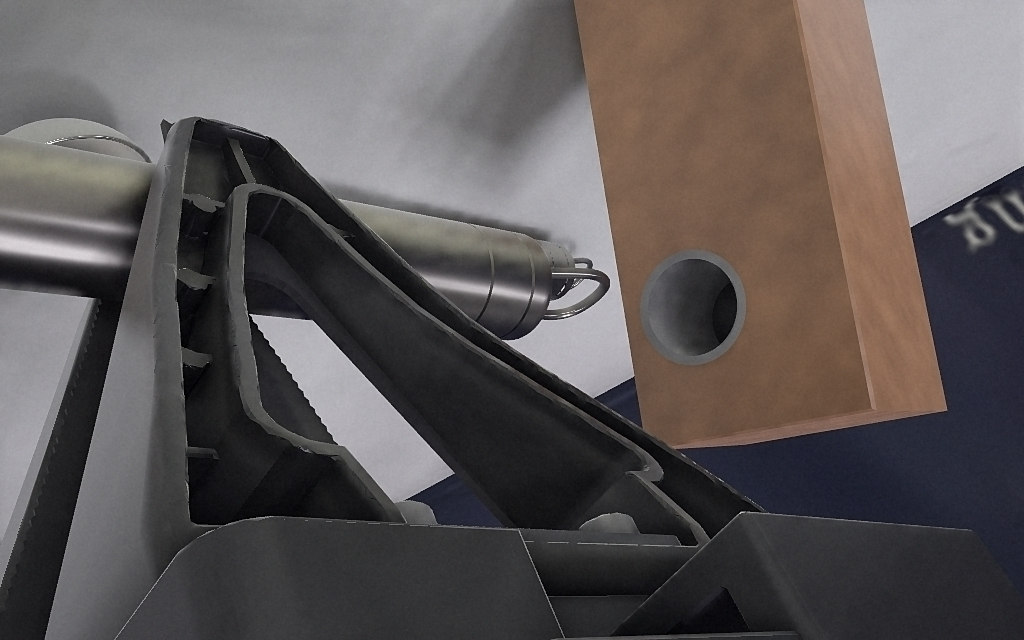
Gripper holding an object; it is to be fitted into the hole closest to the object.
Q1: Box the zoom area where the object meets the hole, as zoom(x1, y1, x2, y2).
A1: zoom(410, 50, 930, 570)
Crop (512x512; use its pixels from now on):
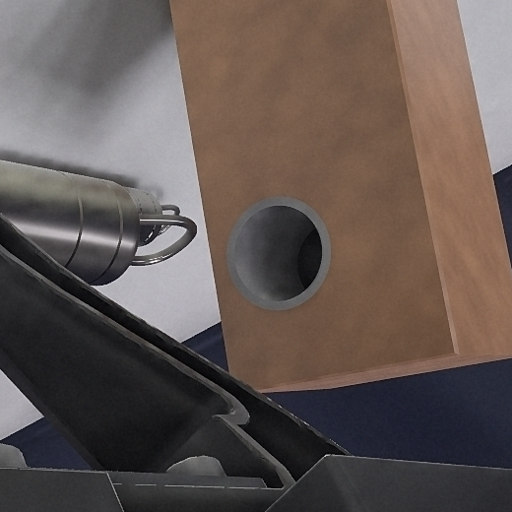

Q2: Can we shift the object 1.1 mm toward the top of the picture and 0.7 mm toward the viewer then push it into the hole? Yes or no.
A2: No. Tilt the object's back end 13° toward the viewer, pivoting on its leading end. Then make that move, and guide it straight in.

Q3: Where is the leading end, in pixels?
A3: (183, 245)

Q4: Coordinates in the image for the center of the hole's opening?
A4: (277, 253)

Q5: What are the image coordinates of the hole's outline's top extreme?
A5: (285, 205)

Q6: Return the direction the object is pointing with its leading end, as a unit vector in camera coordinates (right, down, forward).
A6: [0.72, 0.09, 0.69]

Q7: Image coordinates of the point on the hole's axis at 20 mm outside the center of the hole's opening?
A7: (223, 244)

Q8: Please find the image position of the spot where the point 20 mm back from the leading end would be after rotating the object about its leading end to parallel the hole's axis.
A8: (112, 234)

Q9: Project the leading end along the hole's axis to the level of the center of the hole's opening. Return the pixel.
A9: (272, 259)
